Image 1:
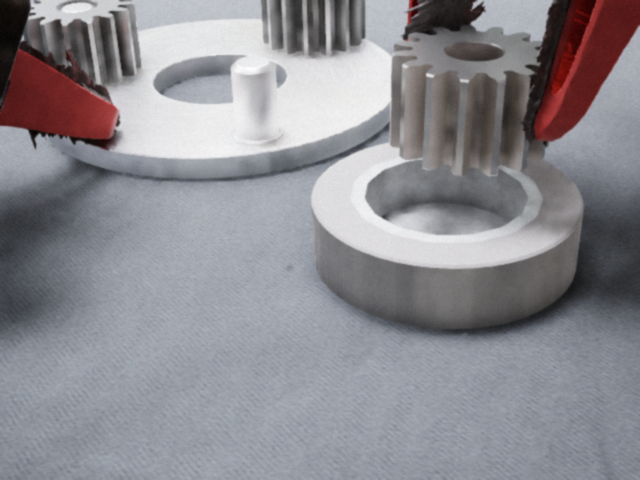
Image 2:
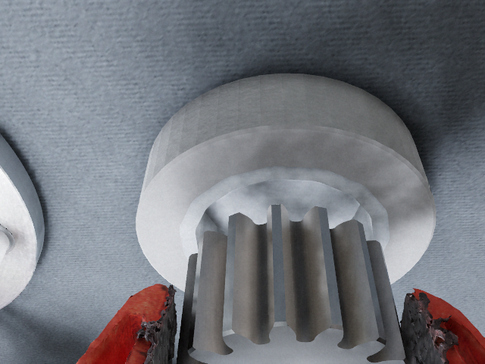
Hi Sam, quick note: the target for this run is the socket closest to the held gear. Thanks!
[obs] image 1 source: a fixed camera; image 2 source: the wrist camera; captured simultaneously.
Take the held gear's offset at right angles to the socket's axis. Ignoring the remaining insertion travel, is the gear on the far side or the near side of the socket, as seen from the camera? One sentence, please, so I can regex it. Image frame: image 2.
It is on the near side.
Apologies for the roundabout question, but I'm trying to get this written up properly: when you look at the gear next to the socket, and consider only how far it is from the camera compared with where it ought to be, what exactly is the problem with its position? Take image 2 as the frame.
It's too close to the camera
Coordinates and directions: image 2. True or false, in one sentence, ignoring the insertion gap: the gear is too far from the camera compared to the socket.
False, it is not too far from the camera.
